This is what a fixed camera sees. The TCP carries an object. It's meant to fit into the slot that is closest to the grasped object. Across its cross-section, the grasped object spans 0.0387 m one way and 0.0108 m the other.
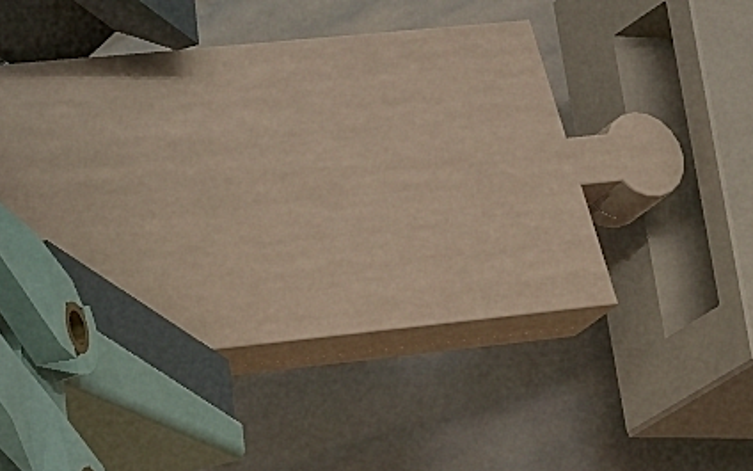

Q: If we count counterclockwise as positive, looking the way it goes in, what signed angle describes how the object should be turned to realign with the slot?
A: -3°
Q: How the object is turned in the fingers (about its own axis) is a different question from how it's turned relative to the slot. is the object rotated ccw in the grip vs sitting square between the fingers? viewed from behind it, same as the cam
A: yes
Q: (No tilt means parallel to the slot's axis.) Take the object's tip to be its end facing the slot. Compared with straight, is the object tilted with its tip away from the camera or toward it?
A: It's tilted with its tip away from the camera.
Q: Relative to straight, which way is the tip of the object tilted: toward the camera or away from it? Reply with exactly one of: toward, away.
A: away
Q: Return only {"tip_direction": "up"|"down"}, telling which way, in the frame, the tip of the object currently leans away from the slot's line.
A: {"tip_direction": "up"}
